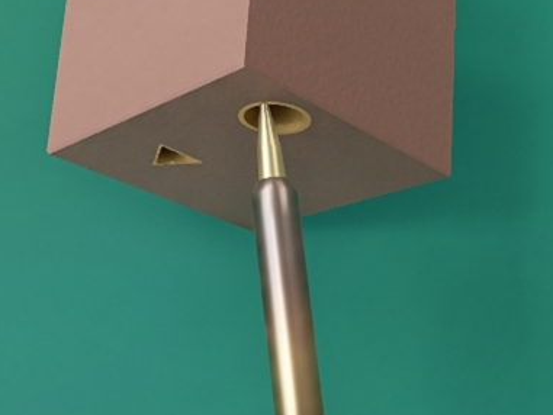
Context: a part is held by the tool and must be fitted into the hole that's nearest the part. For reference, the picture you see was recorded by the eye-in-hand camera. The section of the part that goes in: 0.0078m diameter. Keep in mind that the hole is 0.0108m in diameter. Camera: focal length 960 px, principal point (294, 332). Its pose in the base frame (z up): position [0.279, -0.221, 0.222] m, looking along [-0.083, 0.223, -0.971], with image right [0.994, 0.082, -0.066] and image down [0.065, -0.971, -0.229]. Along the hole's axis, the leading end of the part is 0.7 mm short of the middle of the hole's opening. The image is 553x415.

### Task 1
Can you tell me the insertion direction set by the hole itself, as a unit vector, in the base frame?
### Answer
[-0.02, 1.00, 0.00]
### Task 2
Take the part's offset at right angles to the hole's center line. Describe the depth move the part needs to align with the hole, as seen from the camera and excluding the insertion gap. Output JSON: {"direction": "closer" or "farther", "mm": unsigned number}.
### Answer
{"direction": "farther", "mm": 7.2}
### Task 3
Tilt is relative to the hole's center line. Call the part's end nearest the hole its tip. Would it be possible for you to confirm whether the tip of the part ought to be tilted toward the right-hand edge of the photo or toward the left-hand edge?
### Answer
It ought to be tilted toward the right-hand edge.
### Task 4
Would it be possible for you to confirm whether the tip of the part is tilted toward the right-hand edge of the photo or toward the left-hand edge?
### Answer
It is tilted toward the left-hand edge.
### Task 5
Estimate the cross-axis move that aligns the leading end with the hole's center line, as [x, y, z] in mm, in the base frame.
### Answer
[1.1, 0.0, -7.4]
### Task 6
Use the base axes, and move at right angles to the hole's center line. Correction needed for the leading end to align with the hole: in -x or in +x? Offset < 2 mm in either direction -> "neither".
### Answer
neither
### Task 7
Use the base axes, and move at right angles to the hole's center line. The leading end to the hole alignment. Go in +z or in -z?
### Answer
-z
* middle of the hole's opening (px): (274, 118)
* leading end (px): (263, 102)
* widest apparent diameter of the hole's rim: 63 px
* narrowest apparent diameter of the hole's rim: 27 px
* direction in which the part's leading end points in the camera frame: [-0.11, -0.98, 0.15]
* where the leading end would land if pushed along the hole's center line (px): (264, 98)
